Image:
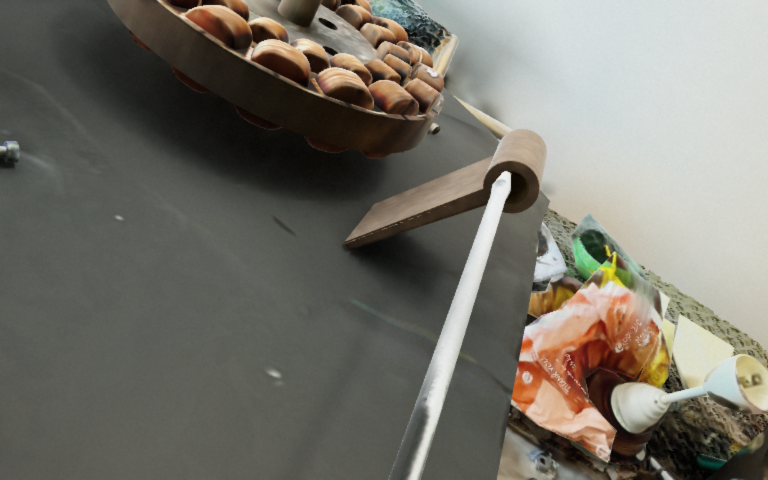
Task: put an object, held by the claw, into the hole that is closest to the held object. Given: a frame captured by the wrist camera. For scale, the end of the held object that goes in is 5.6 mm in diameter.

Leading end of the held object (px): [506, 175]
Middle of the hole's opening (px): [510, 187]
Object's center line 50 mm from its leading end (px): [484, 241]
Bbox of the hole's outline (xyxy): [494, 172, 527, 203]
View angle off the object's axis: 20°
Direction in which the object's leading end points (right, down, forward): [0.26, -0.41, 0.88]
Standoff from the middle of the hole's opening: 8.3 mm
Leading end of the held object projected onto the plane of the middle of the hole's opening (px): [508, 168]
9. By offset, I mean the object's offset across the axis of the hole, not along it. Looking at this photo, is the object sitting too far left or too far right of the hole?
It's sitting too far left.
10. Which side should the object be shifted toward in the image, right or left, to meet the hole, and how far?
Right, 2.7 mm
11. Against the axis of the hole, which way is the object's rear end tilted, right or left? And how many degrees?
0°
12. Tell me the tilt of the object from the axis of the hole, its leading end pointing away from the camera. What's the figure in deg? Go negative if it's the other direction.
-1
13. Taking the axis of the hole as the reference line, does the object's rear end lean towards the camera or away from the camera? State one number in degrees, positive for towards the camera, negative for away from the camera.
-1
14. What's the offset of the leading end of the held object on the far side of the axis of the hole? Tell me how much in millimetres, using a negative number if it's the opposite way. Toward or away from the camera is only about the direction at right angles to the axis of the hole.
-6.2
